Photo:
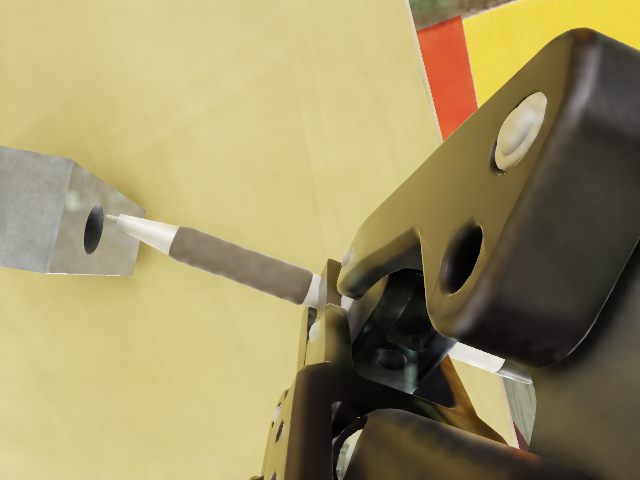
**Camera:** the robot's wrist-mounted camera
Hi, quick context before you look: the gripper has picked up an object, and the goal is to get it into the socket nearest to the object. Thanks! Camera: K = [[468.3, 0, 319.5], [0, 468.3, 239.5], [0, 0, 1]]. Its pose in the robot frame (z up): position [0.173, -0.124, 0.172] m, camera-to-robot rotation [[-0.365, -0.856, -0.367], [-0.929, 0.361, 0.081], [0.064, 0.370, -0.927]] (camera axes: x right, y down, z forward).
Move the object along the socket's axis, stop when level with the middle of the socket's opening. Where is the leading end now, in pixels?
[98, 215]

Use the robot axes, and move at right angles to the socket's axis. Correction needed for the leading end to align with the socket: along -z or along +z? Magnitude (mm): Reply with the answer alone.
+z, 2.2 mm

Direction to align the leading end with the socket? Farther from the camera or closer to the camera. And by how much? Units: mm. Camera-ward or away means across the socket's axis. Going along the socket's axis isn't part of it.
closer, 0.7 mm

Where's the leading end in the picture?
[106, 216]

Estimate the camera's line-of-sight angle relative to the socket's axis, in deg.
72°

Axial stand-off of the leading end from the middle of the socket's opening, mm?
2.3 mm

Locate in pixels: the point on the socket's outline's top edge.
[99, 203]

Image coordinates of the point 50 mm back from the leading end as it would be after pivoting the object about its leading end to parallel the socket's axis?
[292, 249]

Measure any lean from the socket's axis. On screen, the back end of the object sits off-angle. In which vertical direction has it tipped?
Down

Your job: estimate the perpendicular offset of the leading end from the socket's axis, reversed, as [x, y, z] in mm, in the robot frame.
[-2.7, 1.8, 2.2]

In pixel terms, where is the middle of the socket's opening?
[94, 229]

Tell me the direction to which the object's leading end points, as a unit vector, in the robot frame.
[0.69, 0.73, -0.07]

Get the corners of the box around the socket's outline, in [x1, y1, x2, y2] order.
[83, 203, 103, 254]

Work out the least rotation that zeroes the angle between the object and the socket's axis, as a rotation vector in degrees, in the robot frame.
[3, -2, 10]

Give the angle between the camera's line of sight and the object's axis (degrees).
74°

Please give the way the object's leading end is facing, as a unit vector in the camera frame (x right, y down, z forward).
[-0.93, -0.35, -0.13]

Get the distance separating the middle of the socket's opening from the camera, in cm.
13.7 cm

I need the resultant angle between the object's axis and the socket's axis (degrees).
10°
